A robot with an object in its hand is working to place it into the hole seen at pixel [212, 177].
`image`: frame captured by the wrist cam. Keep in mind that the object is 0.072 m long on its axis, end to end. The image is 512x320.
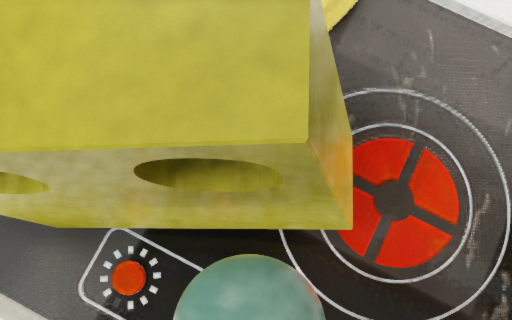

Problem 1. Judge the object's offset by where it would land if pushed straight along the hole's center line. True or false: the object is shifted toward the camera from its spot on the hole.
True
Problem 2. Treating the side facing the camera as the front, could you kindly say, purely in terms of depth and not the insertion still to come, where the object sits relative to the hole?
In front of it
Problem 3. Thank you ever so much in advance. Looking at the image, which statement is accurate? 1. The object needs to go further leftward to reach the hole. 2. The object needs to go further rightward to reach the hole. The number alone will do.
1
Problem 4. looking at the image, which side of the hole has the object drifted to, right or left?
right
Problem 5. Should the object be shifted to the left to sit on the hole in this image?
Yes
